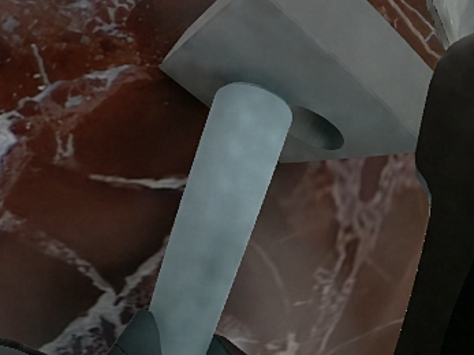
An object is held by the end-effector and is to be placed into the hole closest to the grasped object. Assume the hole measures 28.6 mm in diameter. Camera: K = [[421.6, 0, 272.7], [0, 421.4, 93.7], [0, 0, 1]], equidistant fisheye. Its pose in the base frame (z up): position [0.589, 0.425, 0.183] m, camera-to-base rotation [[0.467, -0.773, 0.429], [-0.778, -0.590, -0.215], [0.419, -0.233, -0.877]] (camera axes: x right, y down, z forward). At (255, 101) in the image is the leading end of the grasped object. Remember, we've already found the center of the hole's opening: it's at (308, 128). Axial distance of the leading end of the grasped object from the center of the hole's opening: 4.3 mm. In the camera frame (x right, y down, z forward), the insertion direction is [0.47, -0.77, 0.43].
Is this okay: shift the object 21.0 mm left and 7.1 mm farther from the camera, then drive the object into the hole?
No. That move goes the wrong way. Swing the object's back end 12° left and 7° farther from the camera, pivoting on its leading end. Move the object 21.0 mm right and 7.1 mm farther from the camera. Then push it straight in.
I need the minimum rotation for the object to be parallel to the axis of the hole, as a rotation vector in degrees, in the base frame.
[0, -10, -9]
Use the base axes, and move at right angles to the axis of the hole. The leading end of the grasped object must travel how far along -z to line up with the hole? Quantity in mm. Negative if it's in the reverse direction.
0.7
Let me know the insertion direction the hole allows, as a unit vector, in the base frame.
[1.00, 0.00, 0.00]
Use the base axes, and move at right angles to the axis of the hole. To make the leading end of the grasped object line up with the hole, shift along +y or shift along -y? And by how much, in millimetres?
-y, 22.2 mm
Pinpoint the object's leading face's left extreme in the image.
(221, 88)
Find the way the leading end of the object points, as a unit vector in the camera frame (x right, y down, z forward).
[0.26, -0.80, 0.54]
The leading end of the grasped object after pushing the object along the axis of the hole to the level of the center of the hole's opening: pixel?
(261, 92)
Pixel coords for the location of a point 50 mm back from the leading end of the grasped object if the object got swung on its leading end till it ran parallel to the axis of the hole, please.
(179, 226)
